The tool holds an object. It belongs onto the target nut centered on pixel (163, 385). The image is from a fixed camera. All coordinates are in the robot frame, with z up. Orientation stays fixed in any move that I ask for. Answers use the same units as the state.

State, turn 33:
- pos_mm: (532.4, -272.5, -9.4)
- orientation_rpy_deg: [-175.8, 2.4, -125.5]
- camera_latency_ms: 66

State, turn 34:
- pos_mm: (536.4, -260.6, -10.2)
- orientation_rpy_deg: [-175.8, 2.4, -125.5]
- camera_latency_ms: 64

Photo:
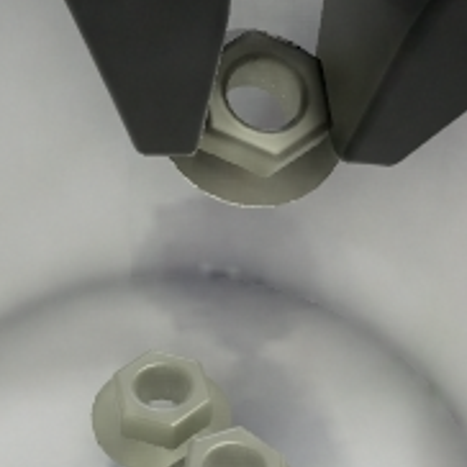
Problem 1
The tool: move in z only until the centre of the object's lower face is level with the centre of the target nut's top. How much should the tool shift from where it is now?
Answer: (0.0, 0.0, -29.5)
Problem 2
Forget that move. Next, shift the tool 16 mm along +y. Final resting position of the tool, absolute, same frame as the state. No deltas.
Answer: (536.4, -244.6, -10.2)
